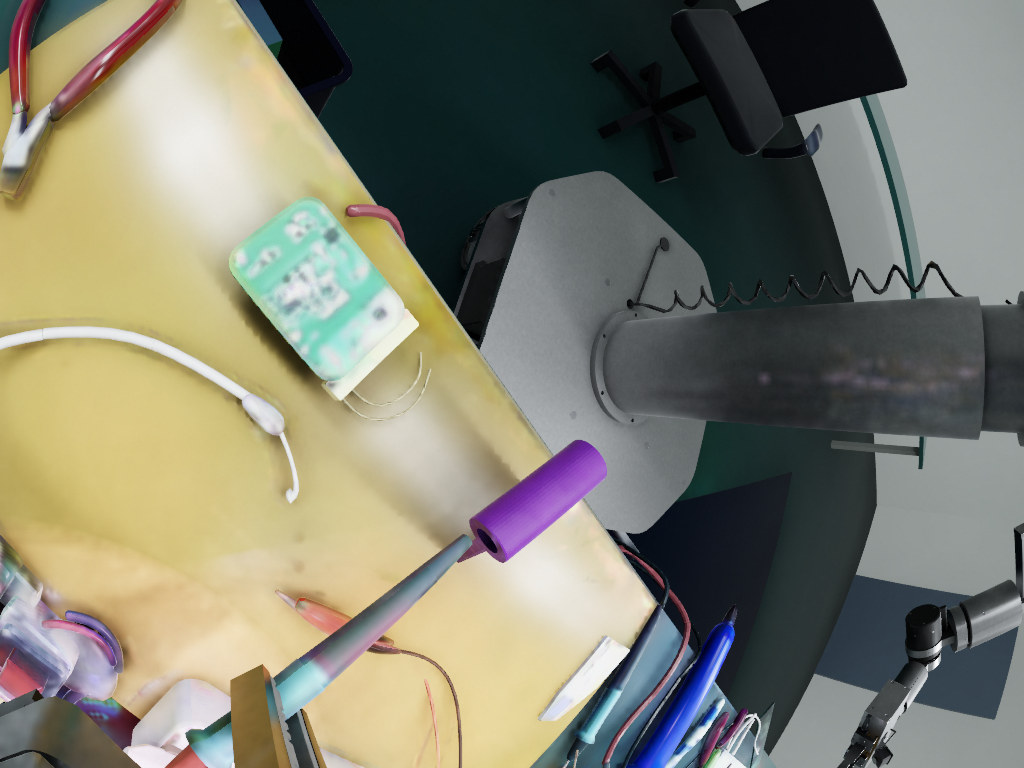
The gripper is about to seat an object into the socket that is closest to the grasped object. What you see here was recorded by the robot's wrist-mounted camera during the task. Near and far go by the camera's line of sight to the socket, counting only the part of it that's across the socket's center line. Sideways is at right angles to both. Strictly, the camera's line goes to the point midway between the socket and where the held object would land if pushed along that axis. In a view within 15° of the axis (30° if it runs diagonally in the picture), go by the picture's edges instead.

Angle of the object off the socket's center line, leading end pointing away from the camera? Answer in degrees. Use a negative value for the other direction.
+14
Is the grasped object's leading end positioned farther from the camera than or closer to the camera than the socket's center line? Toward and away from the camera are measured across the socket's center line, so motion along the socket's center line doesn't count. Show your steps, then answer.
Leading end at (466, 539), socket at (487, 540)
Gap along the axis ≈ 4.1 mm
Pushed straight in, it lands at (475, 533)
Its miss has a component of 4.4 px farther from the camera
Scale that way ≈ 0.78 px/mm
Offset = 4.4 / 0.78 = 5.6 mm
So: Farther
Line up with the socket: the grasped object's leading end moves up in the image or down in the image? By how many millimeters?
Down, 4.7 mm
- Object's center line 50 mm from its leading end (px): (364, 630)
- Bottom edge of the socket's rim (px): (496, 553)
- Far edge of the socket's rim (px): (483, 543)
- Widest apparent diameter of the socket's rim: 31 px
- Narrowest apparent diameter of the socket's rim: 9 px
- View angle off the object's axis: 62°
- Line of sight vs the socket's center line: 73°
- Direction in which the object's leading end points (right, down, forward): [0.59, -0.40, 0.71]
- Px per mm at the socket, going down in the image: 2.8
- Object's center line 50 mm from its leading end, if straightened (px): (352, 620)
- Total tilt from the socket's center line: 15°
